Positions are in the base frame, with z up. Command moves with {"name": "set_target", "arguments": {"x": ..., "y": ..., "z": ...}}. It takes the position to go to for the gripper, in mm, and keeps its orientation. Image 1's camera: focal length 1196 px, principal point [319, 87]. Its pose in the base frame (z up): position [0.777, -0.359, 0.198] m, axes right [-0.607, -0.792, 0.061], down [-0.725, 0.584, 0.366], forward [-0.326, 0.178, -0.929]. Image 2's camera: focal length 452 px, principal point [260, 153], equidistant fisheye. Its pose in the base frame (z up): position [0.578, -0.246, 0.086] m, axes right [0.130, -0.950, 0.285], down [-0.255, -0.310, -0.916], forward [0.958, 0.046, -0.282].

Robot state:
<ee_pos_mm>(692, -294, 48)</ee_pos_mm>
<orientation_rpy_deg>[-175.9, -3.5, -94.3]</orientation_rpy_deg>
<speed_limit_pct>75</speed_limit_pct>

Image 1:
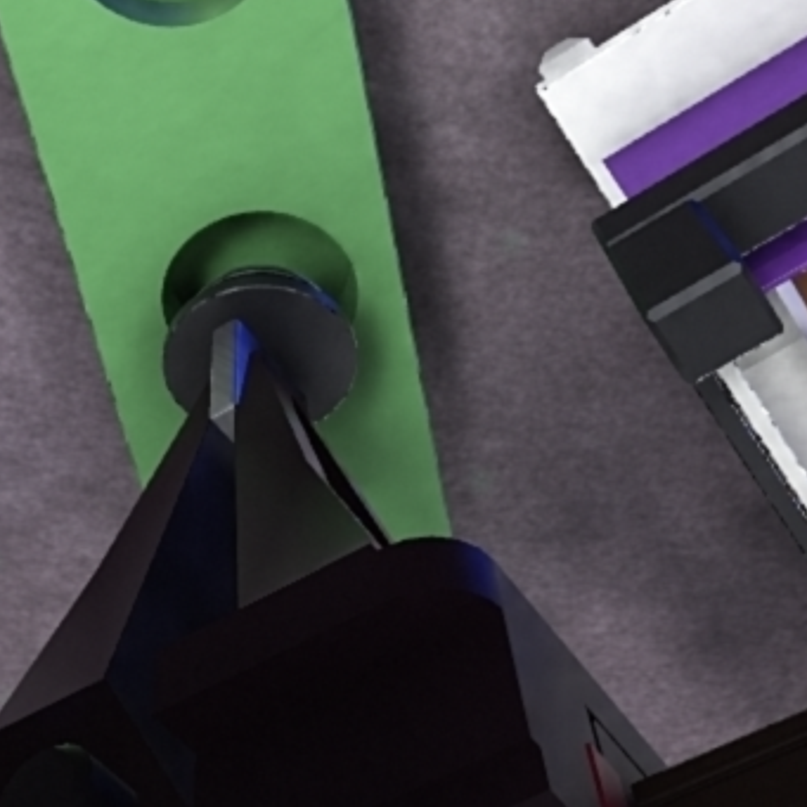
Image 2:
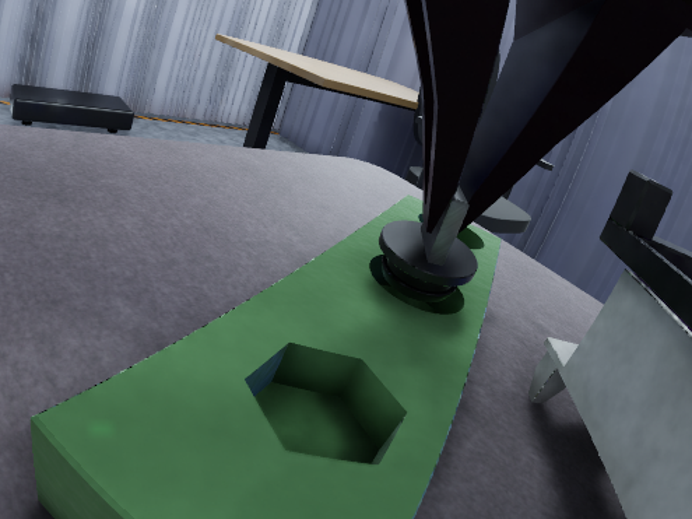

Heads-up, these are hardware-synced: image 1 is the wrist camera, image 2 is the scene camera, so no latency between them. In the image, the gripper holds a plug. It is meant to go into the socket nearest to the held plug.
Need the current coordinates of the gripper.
(692, -294, 48)

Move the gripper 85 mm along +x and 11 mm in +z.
{"name": "set_target", "arguments": {"x": 777, "y": -294, "z": 59}}

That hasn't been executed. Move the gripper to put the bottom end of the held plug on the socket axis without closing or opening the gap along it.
{"name": "set_target", "arguments": {"x": 694, "y": -296, "z": 48}}
